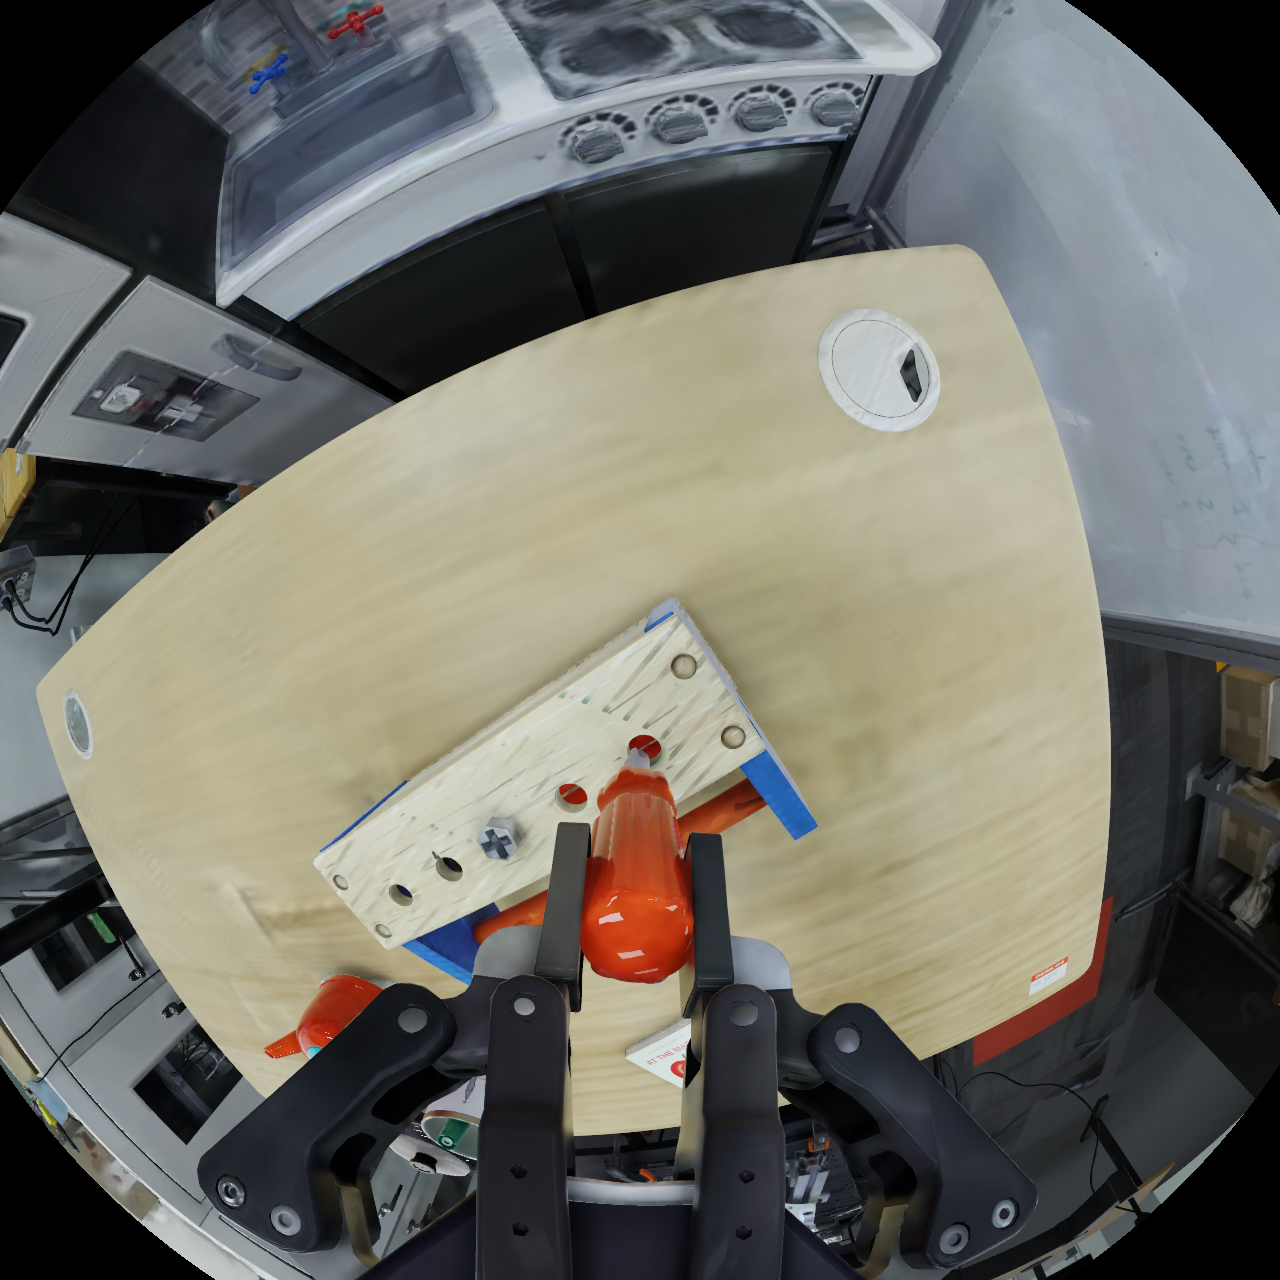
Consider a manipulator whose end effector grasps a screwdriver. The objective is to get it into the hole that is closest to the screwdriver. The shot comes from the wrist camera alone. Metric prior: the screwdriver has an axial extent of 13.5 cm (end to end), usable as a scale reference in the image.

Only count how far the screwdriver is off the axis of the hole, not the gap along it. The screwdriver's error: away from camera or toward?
Away from the camera.
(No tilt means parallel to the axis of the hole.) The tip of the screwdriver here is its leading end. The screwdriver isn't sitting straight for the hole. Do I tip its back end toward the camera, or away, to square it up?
Away
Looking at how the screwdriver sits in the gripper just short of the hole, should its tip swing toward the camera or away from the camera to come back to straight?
Its tip should swing 5° toward the camera.
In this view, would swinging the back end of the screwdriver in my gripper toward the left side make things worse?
No
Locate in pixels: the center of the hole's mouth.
(644, 751)
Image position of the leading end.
(636, 752)
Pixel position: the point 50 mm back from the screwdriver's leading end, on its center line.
(637, 794)
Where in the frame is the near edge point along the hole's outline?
(646, 735)
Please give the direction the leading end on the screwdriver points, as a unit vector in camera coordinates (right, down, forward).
[-0.01, -0.07, 1.00]
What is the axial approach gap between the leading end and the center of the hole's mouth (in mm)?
1.7 mm
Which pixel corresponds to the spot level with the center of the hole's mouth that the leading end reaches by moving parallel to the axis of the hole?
(636, 751)
